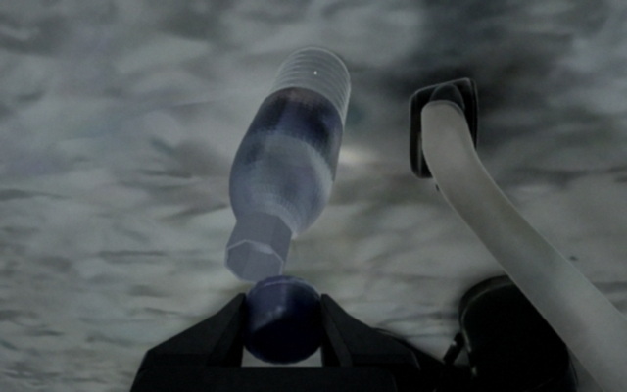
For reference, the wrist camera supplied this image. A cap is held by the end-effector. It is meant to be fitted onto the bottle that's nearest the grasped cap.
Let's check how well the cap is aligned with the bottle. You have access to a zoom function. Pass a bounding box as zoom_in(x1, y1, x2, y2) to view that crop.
zoom_in(160, 192, 360, 392)
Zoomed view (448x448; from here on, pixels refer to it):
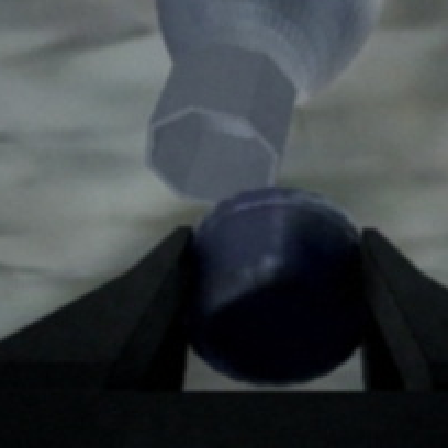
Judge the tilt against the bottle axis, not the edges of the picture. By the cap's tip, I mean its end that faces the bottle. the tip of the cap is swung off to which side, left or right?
left
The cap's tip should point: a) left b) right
b
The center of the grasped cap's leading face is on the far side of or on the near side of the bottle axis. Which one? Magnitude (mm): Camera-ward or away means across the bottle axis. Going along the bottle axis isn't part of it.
7 mm to the far side
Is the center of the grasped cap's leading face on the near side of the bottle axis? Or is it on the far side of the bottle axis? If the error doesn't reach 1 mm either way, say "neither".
far side
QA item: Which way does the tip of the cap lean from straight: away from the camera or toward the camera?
The tip leans 3° away from the camera.
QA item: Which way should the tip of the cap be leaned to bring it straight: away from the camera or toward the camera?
The tip should be leaned 3° toward the camera.
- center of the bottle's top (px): [211, 159]
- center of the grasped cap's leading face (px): [277, 239]
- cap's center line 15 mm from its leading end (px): [276, 299]
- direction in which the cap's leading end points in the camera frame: [-0.03, -0.58, 0.81]
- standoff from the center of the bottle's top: 10 mm
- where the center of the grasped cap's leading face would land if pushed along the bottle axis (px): [286, 204]
